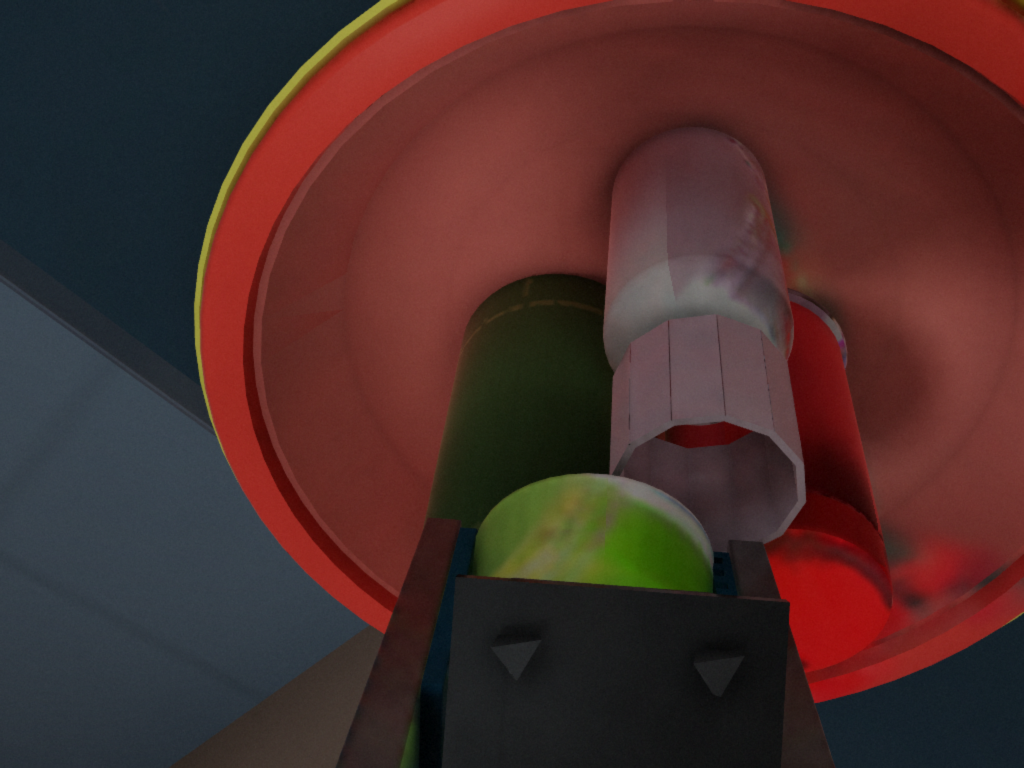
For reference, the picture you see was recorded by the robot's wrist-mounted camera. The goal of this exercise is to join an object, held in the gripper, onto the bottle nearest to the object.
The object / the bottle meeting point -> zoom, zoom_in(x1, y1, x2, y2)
zoom_in(330, 140, 950, 760)
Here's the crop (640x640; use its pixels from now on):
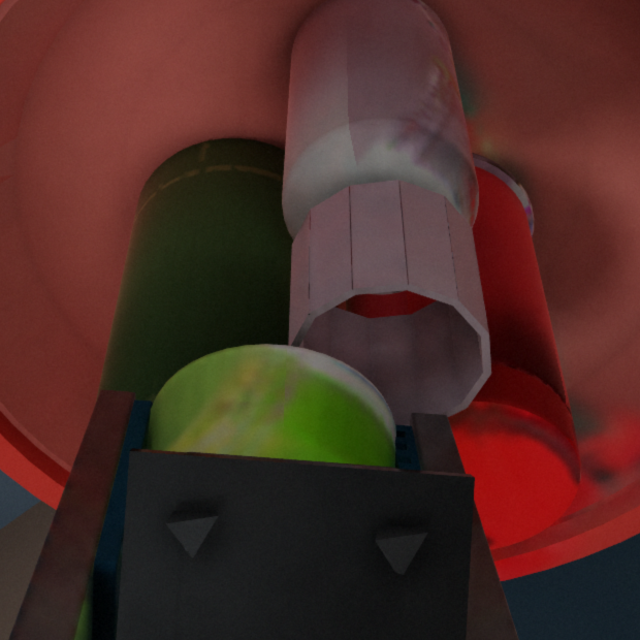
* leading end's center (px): (271, 430)
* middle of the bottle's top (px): (389, 362)
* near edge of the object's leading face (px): (266, 340)
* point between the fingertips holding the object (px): (267, 464)
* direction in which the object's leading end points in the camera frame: [0.09, -0.63, 0.77]
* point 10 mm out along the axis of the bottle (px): (392, 403)

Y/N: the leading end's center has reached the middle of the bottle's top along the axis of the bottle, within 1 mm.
no
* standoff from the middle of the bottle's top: 14 mm
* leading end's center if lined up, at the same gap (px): (393, 422)
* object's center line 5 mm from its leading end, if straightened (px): (270, 453)
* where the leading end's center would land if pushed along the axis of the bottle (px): (273, 370)

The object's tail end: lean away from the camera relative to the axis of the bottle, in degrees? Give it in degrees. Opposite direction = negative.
2

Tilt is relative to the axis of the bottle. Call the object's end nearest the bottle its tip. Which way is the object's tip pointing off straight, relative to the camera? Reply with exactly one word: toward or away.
toward

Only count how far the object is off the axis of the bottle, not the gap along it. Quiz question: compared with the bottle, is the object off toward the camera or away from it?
Away from it

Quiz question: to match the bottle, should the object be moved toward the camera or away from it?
Toward it

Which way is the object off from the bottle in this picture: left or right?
left

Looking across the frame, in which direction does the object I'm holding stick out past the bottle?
To the left.
